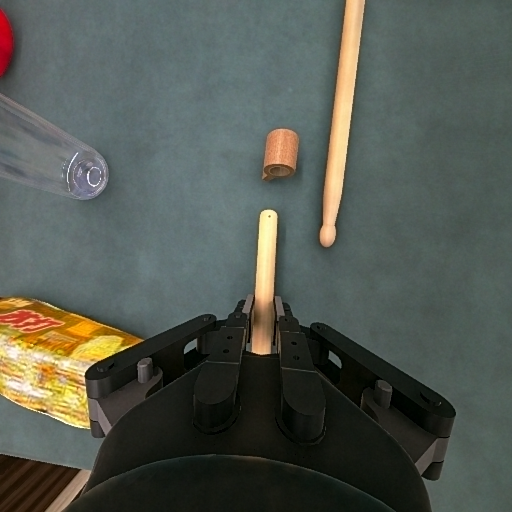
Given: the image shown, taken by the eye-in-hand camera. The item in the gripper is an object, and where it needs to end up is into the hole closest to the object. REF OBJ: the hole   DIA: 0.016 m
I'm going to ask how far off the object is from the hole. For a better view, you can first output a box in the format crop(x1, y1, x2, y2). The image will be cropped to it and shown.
crop(220, 150, 340, 270)
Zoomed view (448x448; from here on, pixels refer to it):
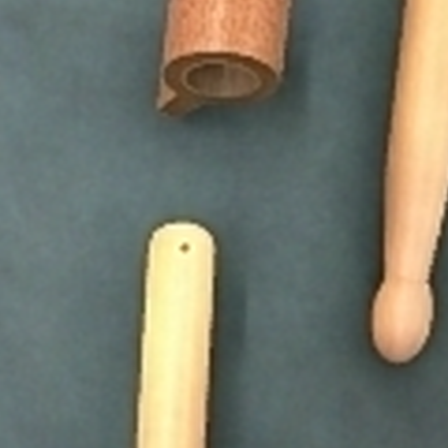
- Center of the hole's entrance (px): (220, 80)
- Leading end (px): (183, 226)
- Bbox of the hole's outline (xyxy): [185, 63, 255, 96]
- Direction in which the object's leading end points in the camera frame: [0.06, -0.99, 0.08]
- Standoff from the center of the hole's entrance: 33 mm
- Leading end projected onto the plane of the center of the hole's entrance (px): (199, 82)
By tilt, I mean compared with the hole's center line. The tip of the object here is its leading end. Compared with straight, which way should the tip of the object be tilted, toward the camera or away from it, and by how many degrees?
Toward the camera, 6°
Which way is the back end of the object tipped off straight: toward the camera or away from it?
The back end is tipped toward the camera.
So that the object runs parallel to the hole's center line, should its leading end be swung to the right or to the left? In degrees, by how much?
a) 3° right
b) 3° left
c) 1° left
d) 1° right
a
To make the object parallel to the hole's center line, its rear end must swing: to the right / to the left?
Left
